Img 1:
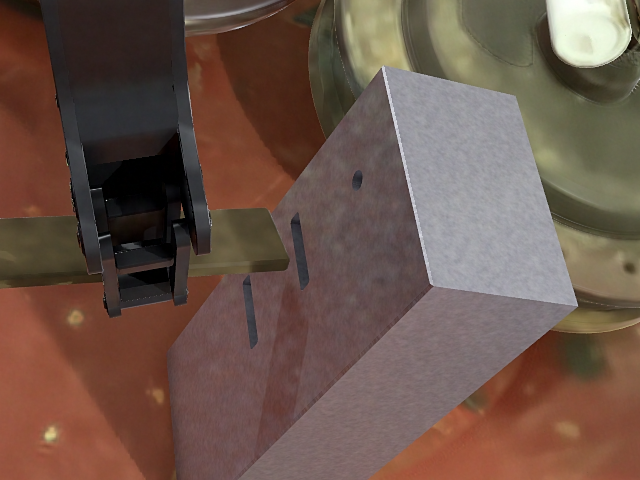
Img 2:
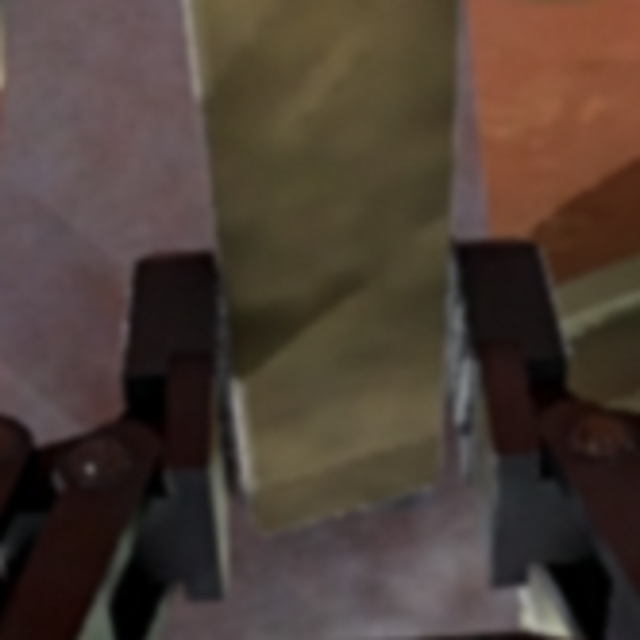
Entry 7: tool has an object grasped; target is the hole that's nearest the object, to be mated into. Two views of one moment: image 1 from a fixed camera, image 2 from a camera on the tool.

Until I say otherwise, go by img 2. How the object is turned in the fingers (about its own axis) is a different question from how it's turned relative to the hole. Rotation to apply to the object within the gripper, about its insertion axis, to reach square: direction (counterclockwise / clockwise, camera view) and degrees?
clockwise, 15°
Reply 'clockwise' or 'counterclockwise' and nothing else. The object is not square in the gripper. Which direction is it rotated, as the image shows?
counterclockwise
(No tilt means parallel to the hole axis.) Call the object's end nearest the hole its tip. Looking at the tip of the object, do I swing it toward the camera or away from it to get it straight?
Away
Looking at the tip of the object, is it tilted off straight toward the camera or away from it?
Toward
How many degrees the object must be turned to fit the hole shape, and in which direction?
15° clockwise
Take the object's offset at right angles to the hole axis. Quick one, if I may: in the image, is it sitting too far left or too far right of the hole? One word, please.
right
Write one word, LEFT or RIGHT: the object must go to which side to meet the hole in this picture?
LEFT
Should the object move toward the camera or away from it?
away
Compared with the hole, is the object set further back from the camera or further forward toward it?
Further forward
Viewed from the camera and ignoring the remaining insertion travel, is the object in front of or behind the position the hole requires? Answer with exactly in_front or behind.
in_front
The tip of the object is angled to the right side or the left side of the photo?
It is angled to the right side.
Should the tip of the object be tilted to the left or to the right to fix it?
The tip should be tilted to the left.
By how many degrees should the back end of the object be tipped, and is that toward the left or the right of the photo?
9°, toward the right.
